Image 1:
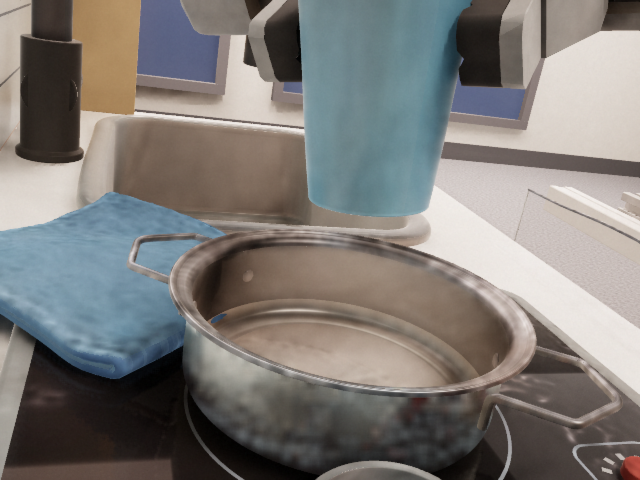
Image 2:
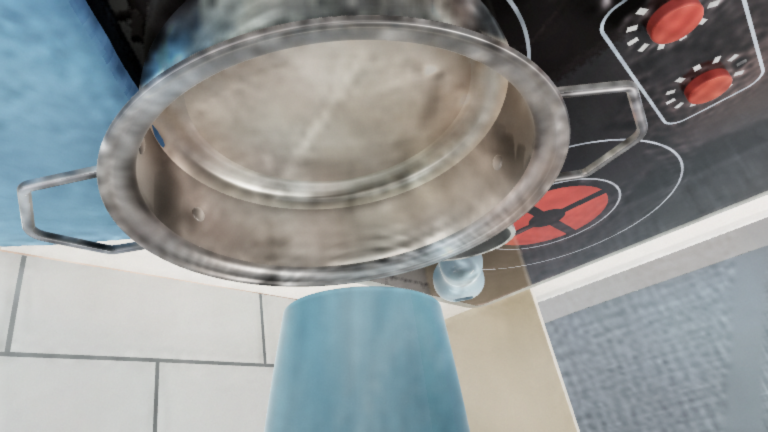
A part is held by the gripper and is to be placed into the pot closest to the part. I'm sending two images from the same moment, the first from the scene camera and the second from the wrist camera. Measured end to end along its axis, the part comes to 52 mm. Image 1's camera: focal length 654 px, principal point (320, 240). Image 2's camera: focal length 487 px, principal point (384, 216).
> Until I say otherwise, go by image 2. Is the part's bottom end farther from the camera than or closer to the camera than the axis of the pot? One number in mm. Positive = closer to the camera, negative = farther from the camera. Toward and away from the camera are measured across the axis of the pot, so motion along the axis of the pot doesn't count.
-0.7
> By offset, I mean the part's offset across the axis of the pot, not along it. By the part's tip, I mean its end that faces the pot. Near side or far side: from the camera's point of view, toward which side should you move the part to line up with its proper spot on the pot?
Near side
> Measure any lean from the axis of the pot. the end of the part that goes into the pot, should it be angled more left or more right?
left
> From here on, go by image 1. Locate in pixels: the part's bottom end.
(368, 201)
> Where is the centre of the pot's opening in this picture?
(349, 290)
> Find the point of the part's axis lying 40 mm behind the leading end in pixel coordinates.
(381, 42)
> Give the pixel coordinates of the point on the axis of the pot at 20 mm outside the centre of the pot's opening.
(361, 223)
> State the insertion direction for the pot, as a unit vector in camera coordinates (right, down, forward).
[-0.16, 0.93, 0.34]
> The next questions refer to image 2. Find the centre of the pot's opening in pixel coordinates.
(342, 200)
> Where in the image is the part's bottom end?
(362, 313)
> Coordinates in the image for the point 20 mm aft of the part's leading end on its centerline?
(366, 419)
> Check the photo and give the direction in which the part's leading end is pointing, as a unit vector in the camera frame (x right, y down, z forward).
[-0.06, -0.88, 0.48]
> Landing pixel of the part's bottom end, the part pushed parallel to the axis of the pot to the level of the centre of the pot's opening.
(346, 201)
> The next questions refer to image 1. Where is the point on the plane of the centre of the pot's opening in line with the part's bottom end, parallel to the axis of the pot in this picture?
(351, 292)
